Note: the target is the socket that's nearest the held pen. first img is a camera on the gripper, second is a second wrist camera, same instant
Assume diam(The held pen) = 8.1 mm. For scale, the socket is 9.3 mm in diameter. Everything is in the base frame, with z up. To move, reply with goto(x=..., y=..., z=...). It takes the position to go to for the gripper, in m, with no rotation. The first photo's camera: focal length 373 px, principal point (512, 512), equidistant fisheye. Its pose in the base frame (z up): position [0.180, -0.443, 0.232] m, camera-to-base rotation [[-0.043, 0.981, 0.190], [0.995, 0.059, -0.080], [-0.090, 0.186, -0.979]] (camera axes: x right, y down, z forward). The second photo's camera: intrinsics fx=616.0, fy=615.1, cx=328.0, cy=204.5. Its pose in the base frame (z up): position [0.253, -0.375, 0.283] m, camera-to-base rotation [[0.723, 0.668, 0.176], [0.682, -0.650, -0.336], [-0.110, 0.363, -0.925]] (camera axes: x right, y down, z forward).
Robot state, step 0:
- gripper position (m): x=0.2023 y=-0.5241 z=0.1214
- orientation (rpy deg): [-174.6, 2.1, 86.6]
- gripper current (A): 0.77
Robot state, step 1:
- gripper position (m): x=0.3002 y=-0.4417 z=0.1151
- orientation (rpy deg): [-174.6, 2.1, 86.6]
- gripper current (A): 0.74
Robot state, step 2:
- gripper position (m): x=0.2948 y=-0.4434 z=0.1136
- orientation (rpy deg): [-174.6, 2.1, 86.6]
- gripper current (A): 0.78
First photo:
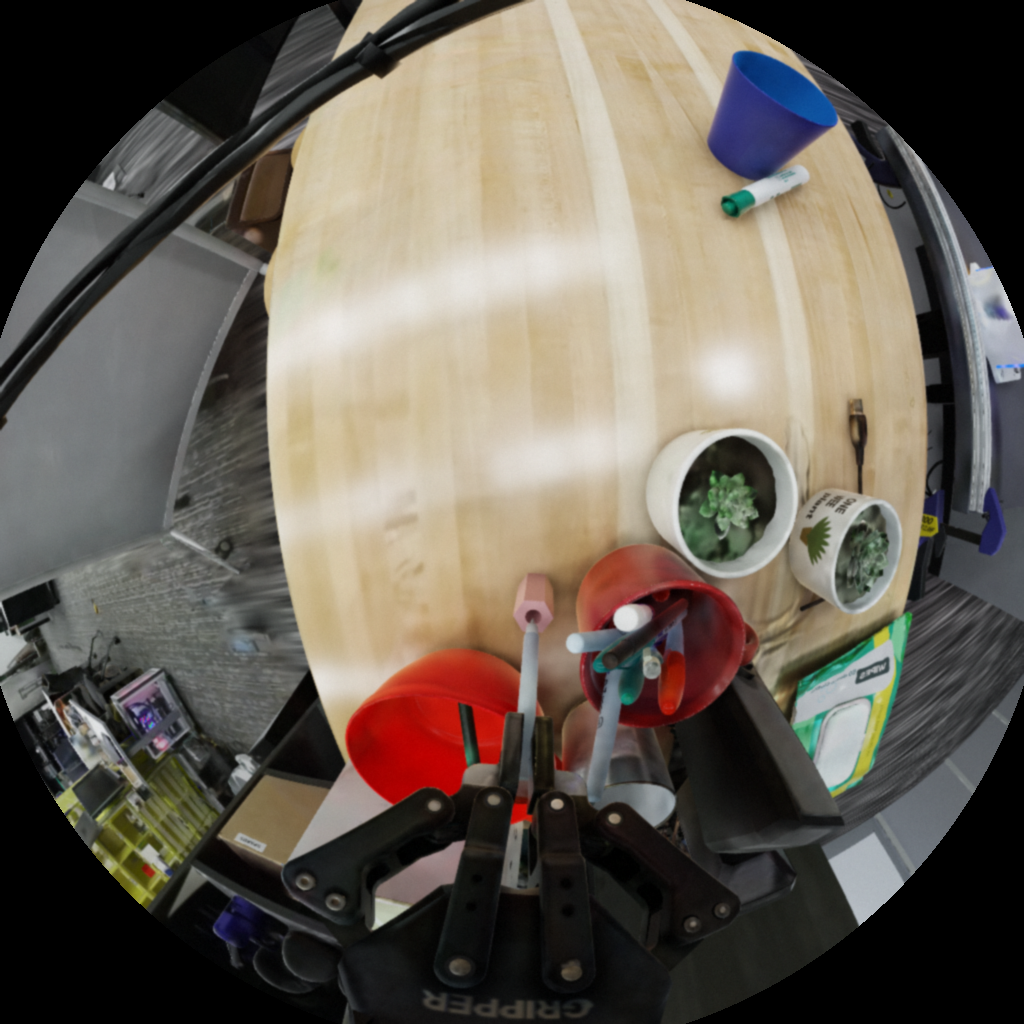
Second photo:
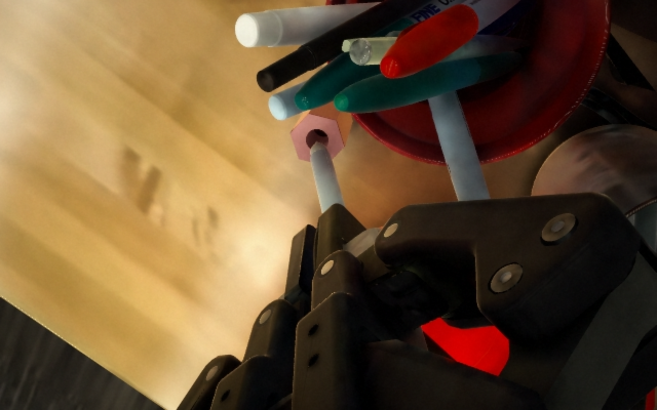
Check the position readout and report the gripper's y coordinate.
-0.4434
